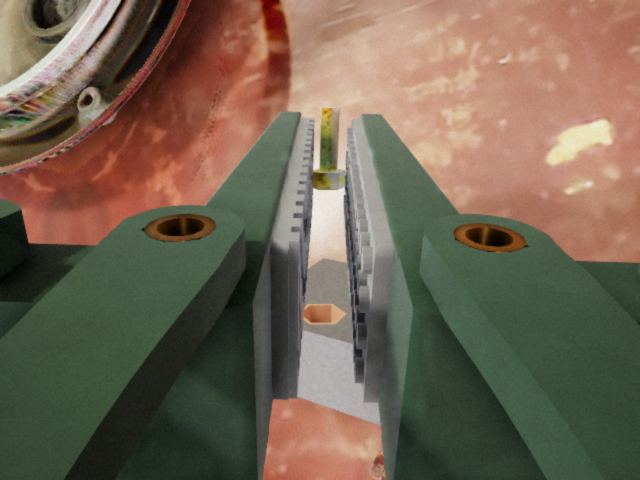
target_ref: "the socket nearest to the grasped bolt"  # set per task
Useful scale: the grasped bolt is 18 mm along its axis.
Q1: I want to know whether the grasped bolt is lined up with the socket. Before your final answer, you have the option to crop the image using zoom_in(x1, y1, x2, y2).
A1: zoom_in(200, 90, 500, 390)
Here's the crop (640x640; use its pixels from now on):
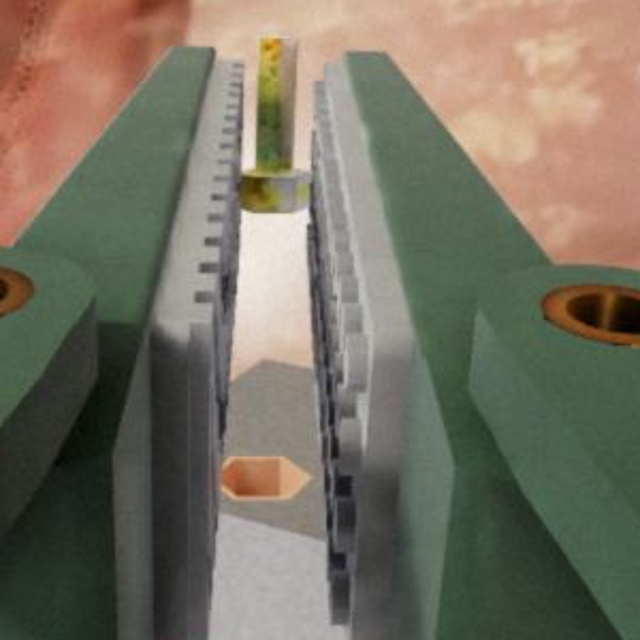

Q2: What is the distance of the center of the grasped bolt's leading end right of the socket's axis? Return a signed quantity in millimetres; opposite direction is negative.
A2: 1.9

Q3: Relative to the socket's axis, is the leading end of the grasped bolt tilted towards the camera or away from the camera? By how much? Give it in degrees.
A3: Towards, 5°

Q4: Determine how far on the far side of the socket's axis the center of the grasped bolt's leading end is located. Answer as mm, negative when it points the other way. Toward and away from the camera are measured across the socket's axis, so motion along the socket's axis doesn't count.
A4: 3.1

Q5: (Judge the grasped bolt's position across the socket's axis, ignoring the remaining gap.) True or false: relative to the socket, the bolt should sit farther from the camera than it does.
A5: False
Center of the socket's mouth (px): (259, 477)
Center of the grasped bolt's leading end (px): (273, 207)
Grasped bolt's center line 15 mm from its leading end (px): (271, 63)
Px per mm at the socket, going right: 8.8
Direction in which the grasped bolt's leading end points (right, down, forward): [0.02, 0.96, 0.27]
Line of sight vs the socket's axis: 61°
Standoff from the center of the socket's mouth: 30.7 mm
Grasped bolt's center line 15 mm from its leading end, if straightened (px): (271, 65)
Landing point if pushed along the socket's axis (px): (275, 464)
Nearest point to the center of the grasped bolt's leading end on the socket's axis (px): (255, 215)
